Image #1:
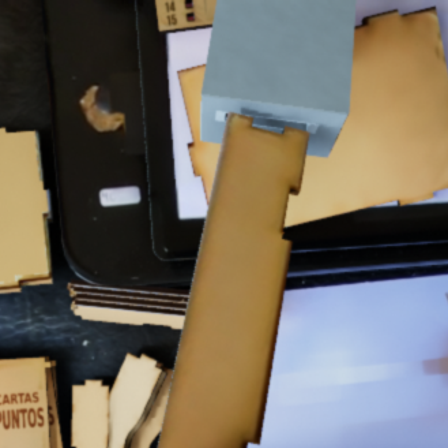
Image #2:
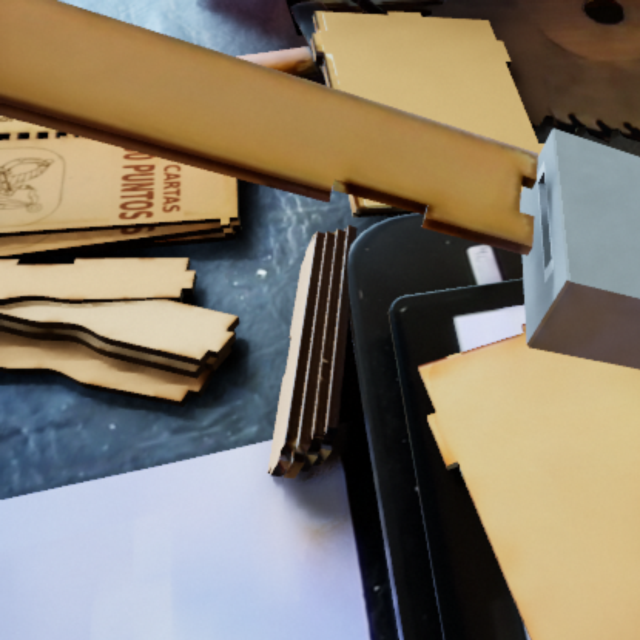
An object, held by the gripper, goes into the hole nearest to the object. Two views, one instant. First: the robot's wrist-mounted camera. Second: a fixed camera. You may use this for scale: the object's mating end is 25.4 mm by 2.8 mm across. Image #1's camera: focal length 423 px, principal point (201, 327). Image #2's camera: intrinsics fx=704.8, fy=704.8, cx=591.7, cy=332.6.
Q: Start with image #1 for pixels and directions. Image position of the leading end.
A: (268, 124)
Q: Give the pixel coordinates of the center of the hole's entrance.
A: (266, 122)
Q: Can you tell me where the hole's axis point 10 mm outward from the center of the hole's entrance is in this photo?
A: (263, 149)
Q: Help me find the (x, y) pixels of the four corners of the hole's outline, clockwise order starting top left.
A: (225, 112), (309, 123), (306, 131), (224, 120)
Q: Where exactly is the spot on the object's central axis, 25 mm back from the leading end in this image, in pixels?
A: (254, 198)
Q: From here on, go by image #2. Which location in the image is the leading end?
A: (533, 202)
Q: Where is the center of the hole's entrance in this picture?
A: (544, 218)
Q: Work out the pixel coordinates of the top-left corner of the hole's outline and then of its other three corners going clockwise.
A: (544, 170), (551, 258), (544, 270), (538, 182)
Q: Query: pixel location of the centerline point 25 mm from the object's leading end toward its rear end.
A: (406, 164)
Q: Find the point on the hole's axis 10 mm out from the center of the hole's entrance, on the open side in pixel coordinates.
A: (497, 205)
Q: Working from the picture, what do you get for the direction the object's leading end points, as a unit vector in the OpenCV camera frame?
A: [0.92, 0.22, 0.33]
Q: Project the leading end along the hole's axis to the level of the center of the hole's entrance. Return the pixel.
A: (551, 207)
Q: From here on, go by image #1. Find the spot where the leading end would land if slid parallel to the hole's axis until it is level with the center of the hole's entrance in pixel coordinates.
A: (269, 114)
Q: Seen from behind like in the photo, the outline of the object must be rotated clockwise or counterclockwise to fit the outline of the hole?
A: counterclockwise
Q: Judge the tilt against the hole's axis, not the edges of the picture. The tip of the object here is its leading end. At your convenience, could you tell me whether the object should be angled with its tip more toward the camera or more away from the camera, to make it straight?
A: Away
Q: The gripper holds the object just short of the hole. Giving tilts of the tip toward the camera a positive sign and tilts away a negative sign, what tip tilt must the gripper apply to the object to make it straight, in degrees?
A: -2°
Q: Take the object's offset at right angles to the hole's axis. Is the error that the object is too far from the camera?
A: No
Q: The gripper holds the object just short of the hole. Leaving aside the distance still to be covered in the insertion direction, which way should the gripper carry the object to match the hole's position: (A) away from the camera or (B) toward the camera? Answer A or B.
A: A
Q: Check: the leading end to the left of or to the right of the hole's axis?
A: Right
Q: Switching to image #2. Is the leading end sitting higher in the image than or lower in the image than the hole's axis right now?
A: Higher
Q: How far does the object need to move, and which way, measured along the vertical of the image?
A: 2.4 mm toward the bottom
